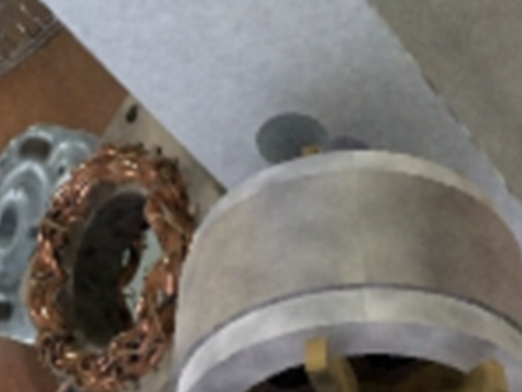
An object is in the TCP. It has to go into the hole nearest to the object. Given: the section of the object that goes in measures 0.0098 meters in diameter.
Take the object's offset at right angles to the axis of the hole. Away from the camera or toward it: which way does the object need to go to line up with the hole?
toward

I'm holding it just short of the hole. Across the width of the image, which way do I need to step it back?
To the left.

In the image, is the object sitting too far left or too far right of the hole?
Right

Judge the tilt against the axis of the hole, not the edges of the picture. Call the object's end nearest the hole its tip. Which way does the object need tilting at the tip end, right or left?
Right

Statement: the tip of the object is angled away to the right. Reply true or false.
false

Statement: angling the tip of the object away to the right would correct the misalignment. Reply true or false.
true
